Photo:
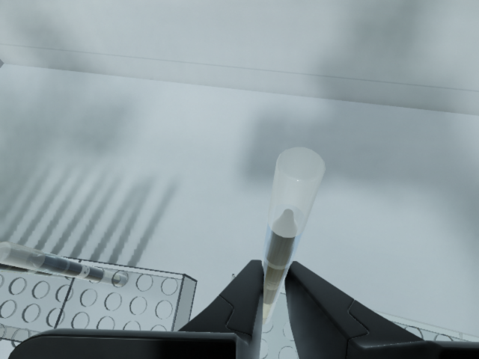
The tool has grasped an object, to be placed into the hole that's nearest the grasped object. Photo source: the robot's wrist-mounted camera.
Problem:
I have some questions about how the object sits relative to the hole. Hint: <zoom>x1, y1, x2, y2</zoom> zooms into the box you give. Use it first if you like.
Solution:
<zoom>200, 259, 300, 359</zoom>
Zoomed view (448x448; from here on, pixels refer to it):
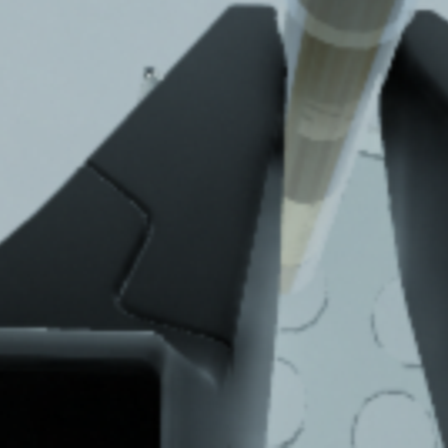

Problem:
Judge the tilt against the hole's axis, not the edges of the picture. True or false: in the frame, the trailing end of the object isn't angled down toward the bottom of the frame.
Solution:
True

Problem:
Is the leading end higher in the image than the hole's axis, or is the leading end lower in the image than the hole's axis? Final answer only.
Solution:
higher

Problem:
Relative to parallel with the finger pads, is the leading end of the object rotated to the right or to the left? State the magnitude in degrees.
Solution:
0.0°

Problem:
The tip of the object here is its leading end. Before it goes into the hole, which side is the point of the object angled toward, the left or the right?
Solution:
It's angled toward the left.

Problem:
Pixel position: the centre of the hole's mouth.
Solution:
(287, 285)

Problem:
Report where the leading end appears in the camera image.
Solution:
(280, 253)

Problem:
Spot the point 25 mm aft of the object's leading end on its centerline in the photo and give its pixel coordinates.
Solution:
(293, 201)

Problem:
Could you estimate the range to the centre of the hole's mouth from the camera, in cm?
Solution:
21.1 cm

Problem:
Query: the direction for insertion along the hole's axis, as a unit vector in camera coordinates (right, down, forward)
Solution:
[0.07, 0.43, 0.90]

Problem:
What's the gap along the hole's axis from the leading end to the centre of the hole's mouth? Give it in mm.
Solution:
Hard to tell from nearly end-on: roughly 27 to 49 mm. A look from the side would help.

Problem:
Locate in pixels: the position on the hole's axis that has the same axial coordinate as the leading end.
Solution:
(289, 293)

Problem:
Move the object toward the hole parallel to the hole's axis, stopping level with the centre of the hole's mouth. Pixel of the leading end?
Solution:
(280, 252)

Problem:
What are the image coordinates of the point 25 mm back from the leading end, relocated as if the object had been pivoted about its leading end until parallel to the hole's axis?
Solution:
(281, 254)
